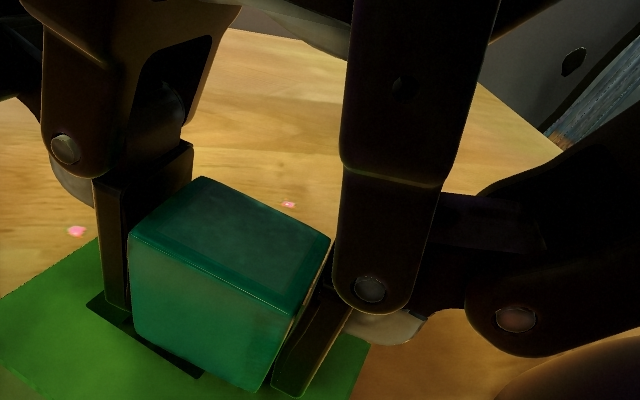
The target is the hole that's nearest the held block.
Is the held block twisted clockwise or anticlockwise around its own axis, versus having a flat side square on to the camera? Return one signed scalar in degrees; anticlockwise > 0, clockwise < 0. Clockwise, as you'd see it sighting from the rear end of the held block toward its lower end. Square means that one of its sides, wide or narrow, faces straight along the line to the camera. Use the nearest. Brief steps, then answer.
Across its lower end, its midline runs from (165, 294) to (278, 352)
Square to the camera, that would run from (154, 311) to (284, 333)
So it's rolled about 20° clockwise
Answer: -20

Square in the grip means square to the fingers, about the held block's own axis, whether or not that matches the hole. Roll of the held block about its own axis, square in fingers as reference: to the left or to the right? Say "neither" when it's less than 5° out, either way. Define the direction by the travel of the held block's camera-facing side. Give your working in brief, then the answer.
Across its lower end, its midline runs from (165, 294) to (278, 352)
Square in the fingers, that would run from (164, 294) to (278, 352)
So it's rolled about 1° to the left
Answer: neither

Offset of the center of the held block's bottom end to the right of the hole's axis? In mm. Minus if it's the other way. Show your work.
Lower end at (221, 322), hole at (178, 302)
Gap along the axis ≈ 2.6 mm
Pushed straight in, it lands at (220, 328)
Its miss has a component of 44.3 px to the right
Scale that way ≈ 4.0 px/mm
Offset = 44.3 / 4.0 = 11.1 mm
Answer: 11.1

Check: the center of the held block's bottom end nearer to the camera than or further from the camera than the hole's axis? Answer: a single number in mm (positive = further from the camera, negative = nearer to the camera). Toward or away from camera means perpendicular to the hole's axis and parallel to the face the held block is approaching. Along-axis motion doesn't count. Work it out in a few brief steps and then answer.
Lower end at (221, 322), hole at (178, 302)
Gap along the axis ≈ 2.6 mm
Pushed straight in, it lands at (220, 328)
Its miss has a component of 26.2 px nearer to the camera
Scale that way ≈ 3.36 px/mm
Offset = 26.2 / 3.36 = 7.8 mm
Answer: -7.8

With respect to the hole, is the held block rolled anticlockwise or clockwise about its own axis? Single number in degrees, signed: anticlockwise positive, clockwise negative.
6

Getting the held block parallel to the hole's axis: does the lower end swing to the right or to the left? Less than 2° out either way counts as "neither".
right

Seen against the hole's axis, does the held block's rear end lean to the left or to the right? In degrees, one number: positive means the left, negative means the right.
-3
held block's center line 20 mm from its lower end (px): (232, 274)
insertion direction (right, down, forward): [-0.24, 0.75, 0.61]
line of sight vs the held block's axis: 31°
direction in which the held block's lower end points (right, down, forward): [-0.29, 0.74, 0.61]
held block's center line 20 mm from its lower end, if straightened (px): (228, 272)
